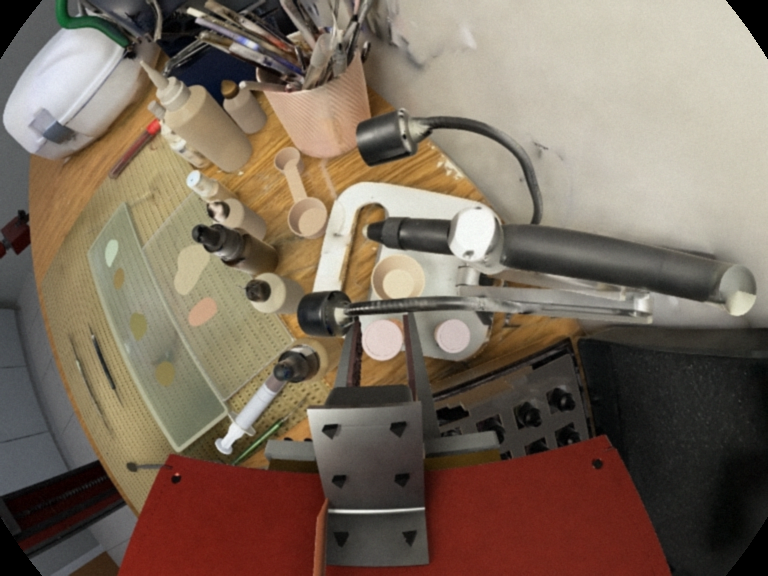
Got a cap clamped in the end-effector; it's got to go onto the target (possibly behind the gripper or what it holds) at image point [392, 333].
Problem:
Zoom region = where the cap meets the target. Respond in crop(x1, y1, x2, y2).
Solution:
crop(350, 290, 450, 390)
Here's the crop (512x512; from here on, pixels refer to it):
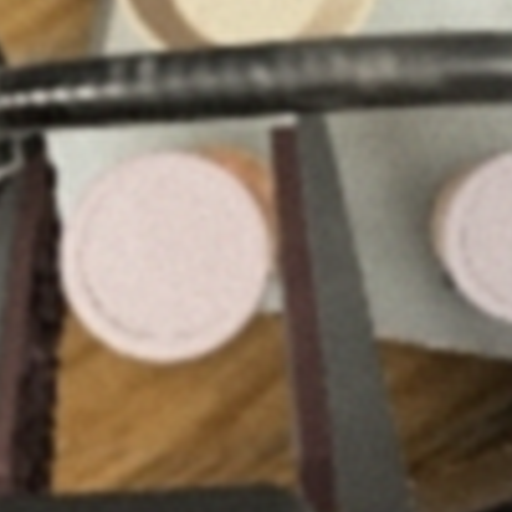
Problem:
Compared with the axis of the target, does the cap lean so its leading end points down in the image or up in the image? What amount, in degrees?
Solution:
Hard to tell from this view: somewhere between 1 deg up and 28 deg down. I'd look again from closer, or from another side.
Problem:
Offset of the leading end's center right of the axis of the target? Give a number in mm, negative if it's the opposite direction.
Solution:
-4.3
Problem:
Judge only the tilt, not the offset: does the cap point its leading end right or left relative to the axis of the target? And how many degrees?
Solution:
Hard to tell from this view: somewhere between 18 deg left and 11 deg right. I'd look again from closer, or from another side.
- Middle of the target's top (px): (215,223)
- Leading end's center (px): (167,258)
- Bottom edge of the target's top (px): (215,303)
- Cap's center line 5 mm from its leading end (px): (164,254)
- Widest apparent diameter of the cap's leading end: 209 px
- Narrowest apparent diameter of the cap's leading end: 204 px
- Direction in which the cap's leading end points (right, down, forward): [0.06, 0.24, 0.97]
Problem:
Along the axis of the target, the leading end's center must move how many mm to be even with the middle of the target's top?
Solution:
Unclear when looking along the axis: roughly 17 to 39 mm. A look from the side would help.
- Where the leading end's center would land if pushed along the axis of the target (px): (183,240)
